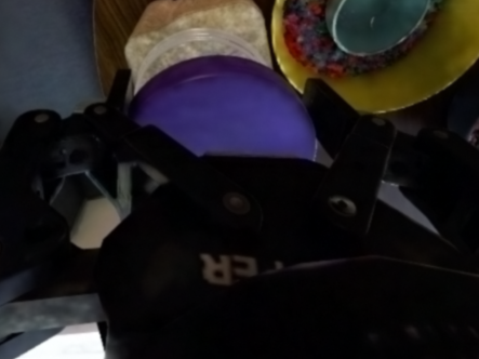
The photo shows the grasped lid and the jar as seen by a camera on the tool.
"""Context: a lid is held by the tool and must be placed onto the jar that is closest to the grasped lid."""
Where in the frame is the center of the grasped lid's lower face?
(213, 138)
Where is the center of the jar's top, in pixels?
(203, 105)
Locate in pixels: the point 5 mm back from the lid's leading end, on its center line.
(214, 145)
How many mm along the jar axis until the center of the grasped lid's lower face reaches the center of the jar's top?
36 mm
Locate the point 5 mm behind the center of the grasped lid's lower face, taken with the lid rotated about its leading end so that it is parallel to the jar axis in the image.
(214, 144)
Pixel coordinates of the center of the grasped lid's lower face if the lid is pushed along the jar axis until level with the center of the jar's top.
(209, 103)
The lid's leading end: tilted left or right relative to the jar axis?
Left
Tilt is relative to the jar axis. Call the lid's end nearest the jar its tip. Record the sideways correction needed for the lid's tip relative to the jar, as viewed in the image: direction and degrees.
Right, 3°
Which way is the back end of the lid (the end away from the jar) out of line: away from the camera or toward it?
Away from the camera
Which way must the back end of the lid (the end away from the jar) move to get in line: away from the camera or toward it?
Toward it
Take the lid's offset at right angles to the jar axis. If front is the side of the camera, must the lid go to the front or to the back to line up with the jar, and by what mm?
To the back, 1 mm.
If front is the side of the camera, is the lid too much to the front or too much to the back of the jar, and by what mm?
Too much to the front, 1 mm.
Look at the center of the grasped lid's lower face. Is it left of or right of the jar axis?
Right
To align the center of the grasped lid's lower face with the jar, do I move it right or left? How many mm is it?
4 mm left
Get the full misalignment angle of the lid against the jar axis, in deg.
6
